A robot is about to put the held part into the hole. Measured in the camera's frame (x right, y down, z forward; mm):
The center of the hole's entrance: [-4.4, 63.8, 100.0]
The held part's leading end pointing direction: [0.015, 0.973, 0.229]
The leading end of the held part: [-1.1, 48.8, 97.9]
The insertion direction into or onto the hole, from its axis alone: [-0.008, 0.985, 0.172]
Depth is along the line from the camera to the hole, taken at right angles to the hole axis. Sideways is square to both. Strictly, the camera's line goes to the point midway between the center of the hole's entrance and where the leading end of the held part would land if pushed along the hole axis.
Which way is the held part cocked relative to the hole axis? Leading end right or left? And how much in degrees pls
1° right
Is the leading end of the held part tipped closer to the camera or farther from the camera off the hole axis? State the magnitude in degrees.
3° farther
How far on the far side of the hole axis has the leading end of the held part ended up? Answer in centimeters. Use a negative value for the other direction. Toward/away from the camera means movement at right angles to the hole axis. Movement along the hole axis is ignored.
0.04
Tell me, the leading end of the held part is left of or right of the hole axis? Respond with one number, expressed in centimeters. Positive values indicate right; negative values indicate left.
0.32
